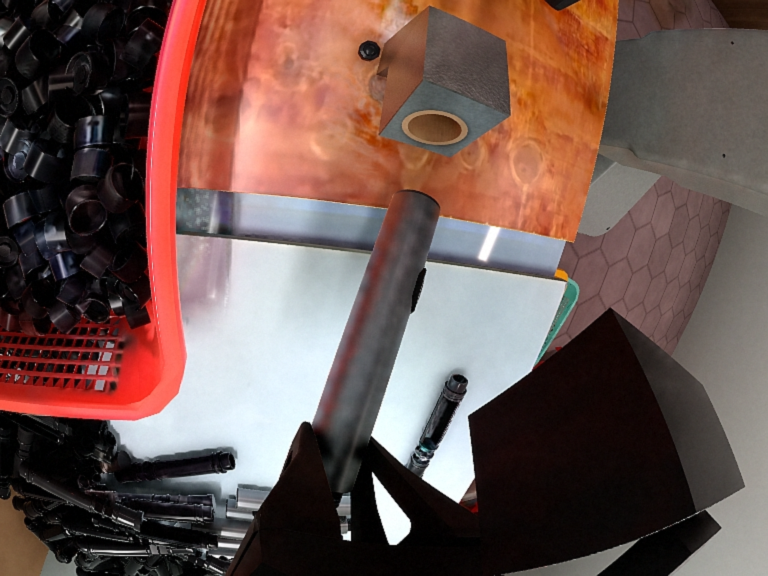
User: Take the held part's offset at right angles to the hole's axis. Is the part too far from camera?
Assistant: Yes
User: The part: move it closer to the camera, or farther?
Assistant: Closer
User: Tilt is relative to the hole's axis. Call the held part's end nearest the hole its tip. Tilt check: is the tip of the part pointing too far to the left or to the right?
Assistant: right
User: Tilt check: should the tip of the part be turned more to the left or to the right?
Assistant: left
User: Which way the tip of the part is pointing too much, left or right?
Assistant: It points too much to the right.
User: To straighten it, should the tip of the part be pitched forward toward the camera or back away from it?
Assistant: The tip should be pitched forward toward the camera.
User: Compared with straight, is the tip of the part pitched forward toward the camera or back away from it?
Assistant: The tip is pitched back away from the camera.
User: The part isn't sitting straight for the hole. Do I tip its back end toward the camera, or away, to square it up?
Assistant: Away
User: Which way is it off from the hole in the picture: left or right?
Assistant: Left
